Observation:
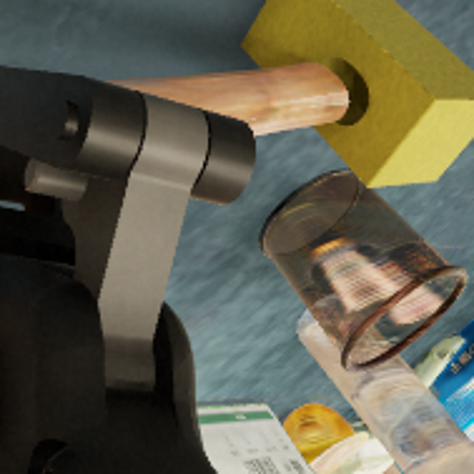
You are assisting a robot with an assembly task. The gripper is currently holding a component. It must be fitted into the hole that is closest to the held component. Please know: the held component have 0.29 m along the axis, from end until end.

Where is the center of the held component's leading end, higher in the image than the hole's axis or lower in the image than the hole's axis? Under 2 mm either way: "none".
none

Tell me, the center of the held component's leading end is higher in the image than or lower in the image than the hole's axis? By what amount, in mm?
0 mm

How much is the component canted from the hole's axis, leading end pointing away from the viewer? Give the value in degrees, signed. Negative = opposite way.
14

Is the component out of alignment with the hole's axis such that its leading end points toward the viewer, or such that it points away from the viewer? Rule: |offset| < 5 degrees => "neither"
away

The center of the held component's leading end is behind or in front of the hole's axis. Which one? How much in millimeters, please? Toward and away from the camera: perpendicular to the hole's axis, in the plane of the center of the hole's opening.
behind, 4 mm

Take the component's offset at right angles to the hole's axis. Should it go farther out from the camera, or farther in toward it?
Farther in toward the camera, 4 mm.

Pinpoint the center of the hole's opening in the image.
(338, 91)

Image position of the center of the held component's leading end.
(319, 91)

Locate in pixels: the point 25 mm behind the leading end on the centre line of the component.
(292, 96)

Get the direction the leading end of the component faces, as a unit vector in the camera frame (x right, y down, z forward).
[0.62, -0.14, 0.77]

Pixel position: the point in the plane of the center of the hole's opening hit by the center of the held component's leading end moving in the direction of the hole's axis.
(330, 91)
